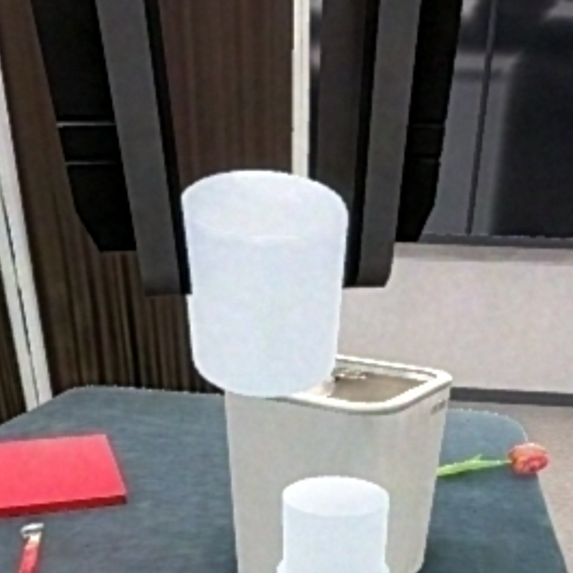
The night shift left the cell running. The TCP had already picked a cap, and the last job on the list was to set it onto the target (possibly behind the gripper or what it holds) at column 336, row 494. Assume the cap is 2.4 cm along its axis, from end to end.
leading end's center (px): (265, 355)
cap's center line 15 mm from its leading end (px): (264, 265)
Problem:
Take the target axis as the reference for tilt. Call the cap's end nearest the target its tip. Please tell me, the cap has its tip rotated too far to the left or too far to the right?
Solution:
Too far to the left.
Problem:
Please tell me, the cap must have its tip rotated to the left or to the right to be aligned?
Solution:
To the right.
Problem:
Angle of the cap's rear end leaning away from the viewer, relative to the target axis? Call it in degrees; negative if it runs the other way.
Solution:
-21
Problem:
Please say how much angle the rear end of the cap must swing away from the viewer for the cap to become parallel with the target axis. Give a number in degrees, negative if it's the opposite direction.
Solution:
21
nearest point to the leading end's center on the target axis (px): (340, 354)
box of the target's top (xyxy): [282, 475, 389, 515]
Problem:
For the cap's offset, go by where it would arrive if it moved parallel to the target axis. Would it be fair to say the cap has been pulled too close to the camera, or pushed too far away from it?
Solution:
pulled
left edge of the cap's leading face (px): (193, 352)
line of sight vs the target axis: 68°
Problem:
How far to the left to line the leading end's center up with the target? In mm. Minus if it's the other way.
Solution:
-12.8
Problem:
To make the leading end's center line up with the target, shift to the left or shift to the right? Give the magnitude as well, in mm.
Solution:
12.8 mm right
